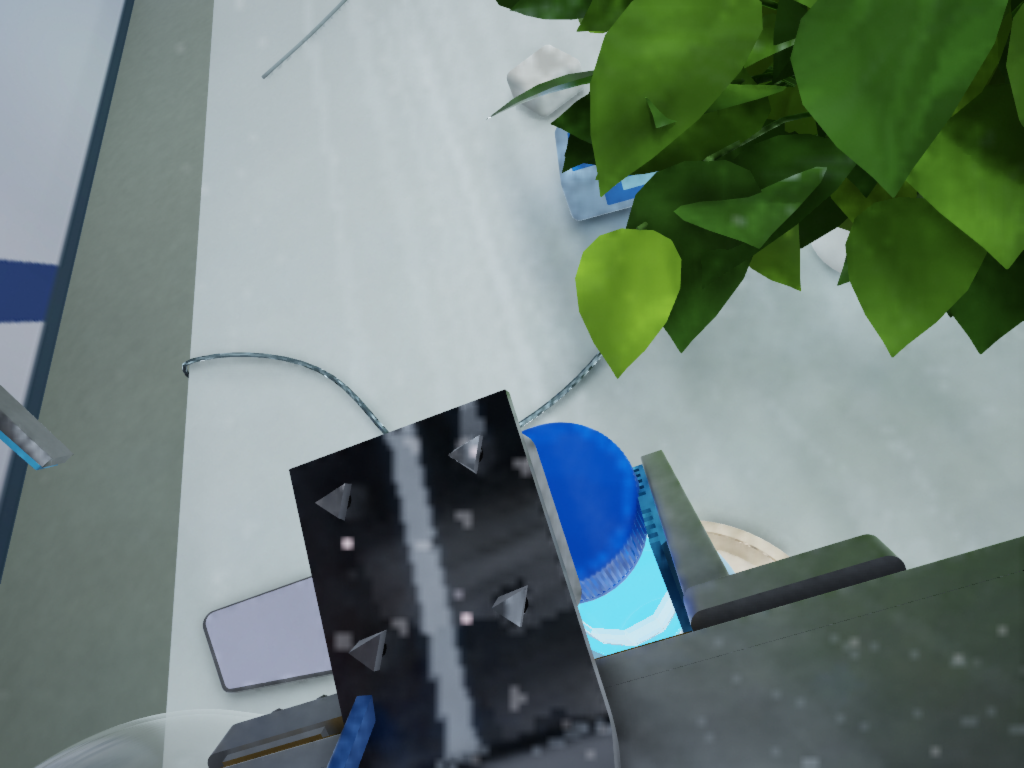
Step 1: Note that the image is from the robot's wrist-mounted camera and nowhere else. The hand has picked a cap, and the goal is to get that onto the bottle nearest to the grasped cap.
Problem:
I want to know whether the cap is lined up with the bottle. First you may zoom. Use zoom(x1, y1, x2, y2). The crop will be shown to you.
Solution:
zoom(390, 410, 720, 740)
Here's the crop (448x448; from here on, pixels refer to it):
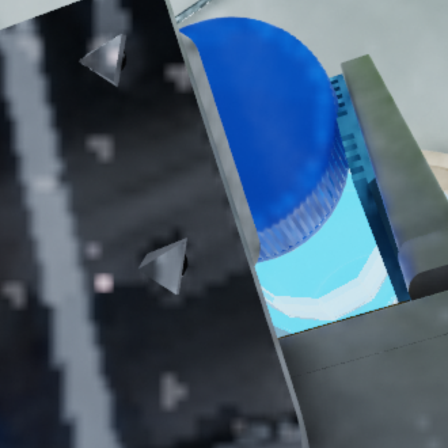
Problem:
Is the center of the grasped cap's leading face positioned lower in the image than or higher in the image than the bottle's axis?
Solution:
higher
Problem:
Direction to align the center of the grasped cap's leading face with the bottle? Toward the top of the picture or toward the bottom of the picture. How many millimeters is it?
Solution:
down, 6.2 mm
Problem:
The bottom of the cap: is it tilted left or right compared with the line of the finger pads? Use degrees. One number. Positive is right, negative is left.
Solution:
-1
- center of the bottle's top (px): (299, 214)
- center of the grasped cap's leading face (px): (243, 156)
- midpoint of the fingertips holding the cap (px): (247, 154)
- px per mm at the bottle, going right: 4.8
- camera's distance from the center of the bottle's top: 18.8 cm
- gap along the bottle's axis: 20.9 mm
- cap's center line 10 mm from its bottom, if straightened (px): (230, 138)
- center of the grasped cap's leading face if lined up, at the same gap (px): (277, 185)
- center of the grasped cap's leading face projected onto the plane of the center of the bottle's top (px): (267, 187)
